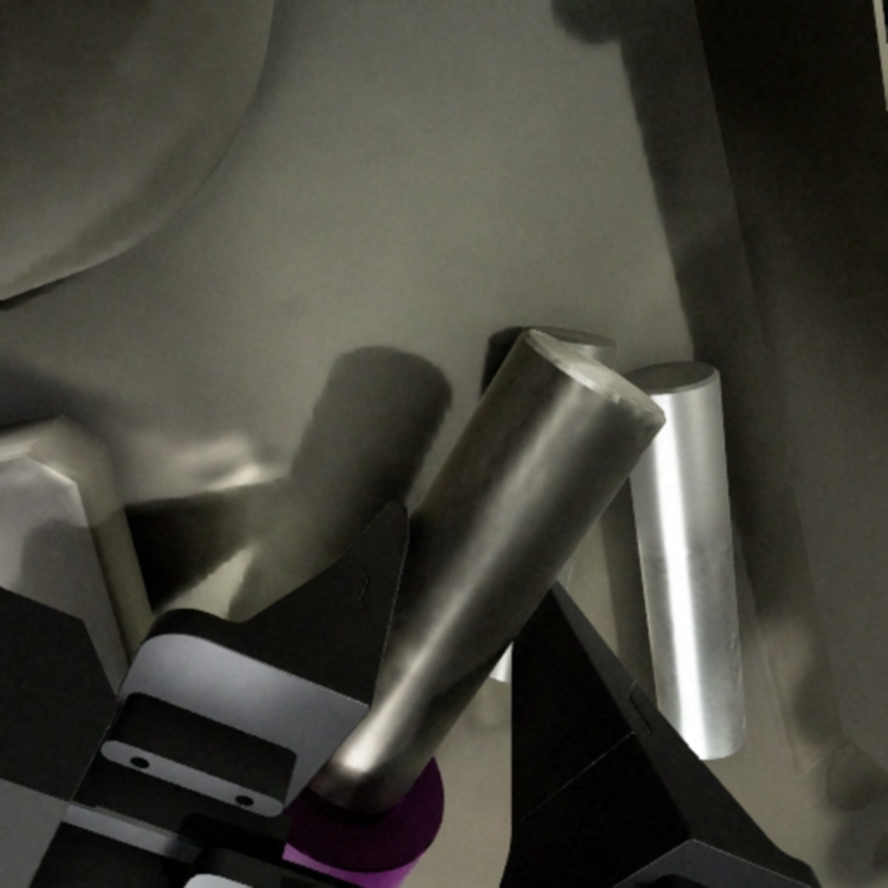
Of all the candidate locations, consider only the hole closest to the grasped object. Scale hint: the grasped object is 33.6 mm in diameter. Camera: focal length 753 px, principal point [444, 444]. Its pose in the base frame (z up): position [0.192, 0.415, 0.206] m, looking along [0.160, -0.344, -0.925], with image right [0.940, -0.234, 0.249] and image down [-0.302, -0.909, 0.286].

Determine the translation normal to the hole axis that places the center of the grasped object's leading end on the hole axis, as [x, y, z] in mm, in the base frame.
[0.0, -0.2, 0.6]

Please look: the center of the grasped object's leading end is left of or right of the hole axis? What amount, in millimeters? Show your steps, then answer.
Leading end at [346, 754], hole at [345, 760]
Gap along the axis ≈ 1.2 mm
Pushed straight in, it lands at [344, 758]
Its miss has a component of 1.7 px left
Scale that way ≈ 4.14 px/mm
Offset = 1.7 / 4.14 = 0.4 mm
Answer: left, 0.4 mm

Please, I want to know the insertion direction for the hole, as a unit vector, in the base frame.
[-0.63, -0.75, -0.21]

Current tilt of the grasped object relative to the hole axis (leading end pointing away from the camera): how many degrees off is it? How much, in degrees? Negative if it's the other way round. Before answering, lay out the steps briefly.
If it were straight, the grasped object would be seen about 47° from end-on
It's seen about 50° from end-on
Its back end leans 50 - 47 = 3° away from the camera, so its leading end points toward the camera
Answer: -3

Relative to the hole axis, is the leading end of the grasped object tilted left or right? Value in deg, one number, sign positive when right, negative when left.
0

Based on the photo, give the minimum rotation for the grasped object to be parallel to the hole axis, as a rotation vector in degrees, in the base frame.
[2, -2, 2]
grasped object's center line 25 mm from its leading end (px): [395, 680]
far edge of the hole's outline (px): [371, 719]
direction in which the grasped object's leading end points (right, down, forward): [-0.49, 0.82, 0.30]
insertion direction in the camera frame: [-0.47, 0.81, 0.35]
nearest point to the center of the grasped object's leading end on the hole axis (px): [347, 757]
